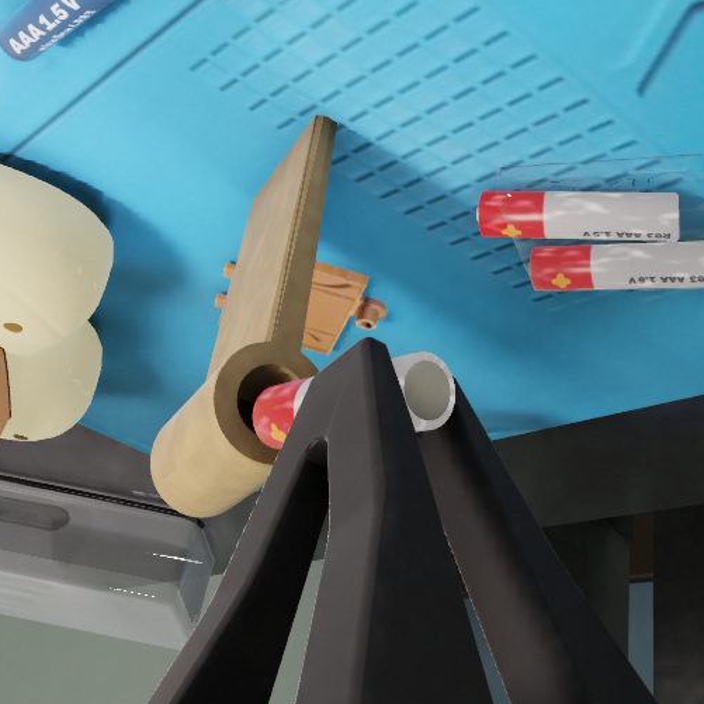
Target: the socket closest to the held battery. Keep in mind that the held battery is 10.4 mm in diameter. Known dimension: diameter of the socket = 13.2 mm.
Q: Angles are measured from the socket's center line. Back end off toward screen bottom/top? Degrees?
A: Toward screen bottom, 9°
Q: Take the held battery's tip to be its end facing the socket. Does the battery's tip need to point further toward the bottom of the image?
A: Yes
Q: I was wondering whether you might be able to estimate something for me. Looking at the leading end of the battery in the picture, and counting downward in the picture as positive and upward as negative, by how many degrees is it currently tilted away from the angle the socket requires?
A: -9°
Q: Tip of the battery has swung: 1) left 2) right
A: 1
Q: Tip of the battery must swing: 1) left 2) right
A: 2
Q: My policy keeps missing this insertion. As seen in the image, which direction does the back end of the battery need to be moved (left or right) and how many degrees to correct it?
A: Left, 9 degrees
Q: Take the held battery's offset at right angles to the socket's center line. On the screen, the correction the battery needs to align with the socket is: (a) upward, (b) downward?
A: (a) upward
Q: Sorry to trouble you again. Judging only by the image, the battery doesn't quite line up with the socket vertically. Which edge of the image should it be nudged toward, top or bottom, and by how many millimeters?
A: Top, 3.8 mm
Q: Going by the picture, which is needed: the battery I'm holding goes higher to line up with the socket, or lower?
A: higher
